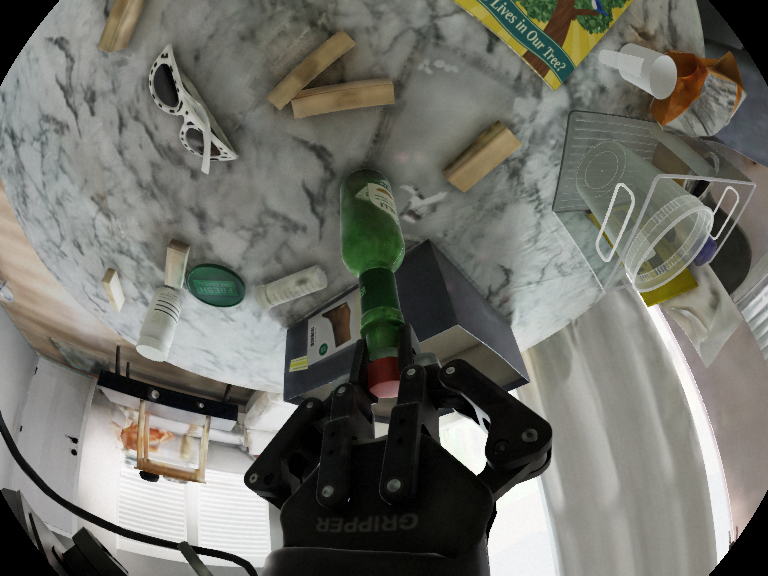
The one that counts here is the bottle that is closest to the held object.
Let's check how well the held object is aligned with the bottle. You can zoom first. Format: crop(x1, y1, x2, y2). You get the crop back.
crop(330, 310, 430, 410)
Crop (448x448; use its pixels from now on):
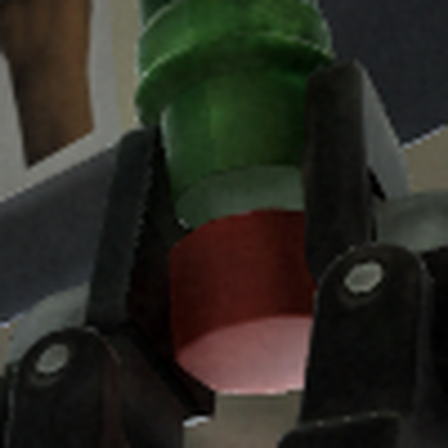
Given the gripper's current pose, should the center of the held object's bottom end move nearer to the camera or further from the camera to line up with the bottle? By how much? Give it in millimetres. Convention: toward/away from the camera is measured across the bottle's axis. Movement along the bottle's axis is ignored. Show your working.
Leading end at [262, 253], bottle at [252, 202]
Gap along the axis ≈ 7.0 mm
Pushed straight on, it lands at [255, 204]
Its miss has a component of 2.5 px further from the camera
Scale that way ≈ 3.38 px/mm
Offset = 2.5 / 3.38 = 0.7 mm
=> nearer, 0.7 mm
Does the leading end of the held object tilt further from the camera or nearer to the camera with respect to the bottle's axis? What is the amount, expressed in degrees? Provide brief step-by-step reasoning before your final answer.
If it were straight, the held object would be seen about 66° from end-on
It's seen about 62° from end-on
Its tail end leans 66 - 62 = 4° nearer to the camera, so its leading end points further from the camera
=> further, 4 degrees
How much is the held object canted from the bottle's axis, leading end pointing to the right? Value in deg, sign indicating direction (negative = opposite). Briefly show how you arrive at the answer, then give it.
Leading end at [262, 253]
10 mm back along its center line: [270, 325]
If it were straight, that would be at [271, 327]
The difference has a component of 1.3 px to the left
At about 8.24 px/mm, that's 1.3 / 8.24 = 0.2 mm
Its tail end leans asin(0.2 / 10) = 1° that way, so its leading end points to the right
=> 1
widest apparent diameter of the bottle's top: 160 px
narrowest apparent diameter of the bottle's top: 69 px
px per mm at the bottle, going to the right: 7.9
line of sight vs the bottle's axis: 64 degrees
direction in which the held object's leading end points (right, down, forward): [-0.09, -0.72, 0.69]
